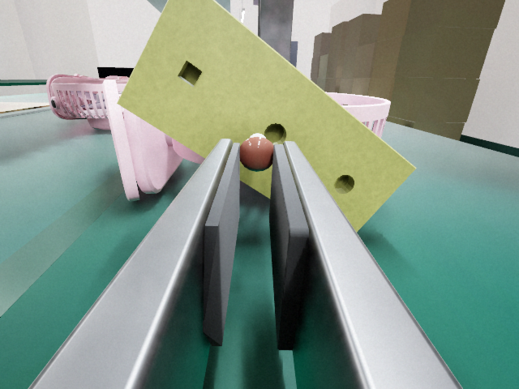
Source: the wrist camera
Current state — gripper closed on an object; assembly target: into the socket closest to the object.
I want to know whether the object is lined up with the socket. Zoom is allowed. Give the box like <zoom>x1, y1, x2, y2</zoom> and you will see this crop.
<zoom>180, 60, 310, 190</zoom>
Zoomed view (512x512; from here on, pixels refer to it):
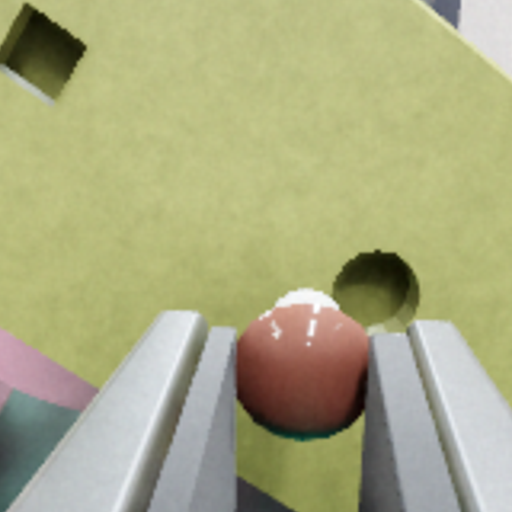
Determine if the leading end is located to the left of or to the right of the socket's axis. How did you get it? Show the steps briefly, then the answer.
Leading end at x=306, y=324, socket at x=375, y=296
Gap along the axis ≈ 23.5 mm
Pushed straight in, it lands at x=289, y=278
Its miss has a component of 86.3 px to the left
Scale that way ≈ 8.89 px/mm
Offset = 86.3 / 8.89 = 9.7 mm
So: left
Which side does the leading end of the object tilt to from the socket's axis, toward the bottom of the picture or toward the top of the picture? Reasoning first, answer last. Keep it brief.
Leading end at x=306, y=324
10 mm back along its center line: x=304, y=377
If it were straight, that would be at x=315, y=350
The difference has a component of 27.5 px toward the bottom of the picture
At about 11.87 px/mm, that's 27.5 / 11.87 = 2.3 mm
Its tail end leans asin(2.3 / 10) = 13° that way, so its leading end points toward the top of the picture
So: up
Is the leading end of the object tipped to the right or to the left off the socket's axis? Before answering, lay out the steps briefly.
Leading end at x=306, y=324
10 mm back along its center line: x=304, y=377
If it were straight, that would be at x=315, y=350
The difference has a component of 10.9 px to the left
At about 12.07 px/mm, that's 10.9 / 12.07 = 0.9 mm
Its tail end leans asin(0.9 / 10) = 5° that way, so its leading end points to the right
So: right
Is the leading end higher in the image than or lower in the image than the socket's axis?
higher
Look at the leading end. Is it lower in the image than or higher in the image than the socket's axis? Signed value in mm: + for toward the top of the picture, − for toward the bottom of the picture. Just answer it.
2.1
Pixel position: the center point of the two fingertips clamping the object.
x=300, y=485
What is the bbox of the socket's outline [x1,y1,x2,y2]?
[332, 251, 419, 340]
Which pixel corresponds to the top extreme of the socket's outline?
x=377, y=250
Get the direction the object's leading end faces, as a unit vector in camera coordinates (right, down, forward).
[0.01, -0.60, 0.80]
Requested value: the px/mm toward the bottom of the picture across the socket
8.9
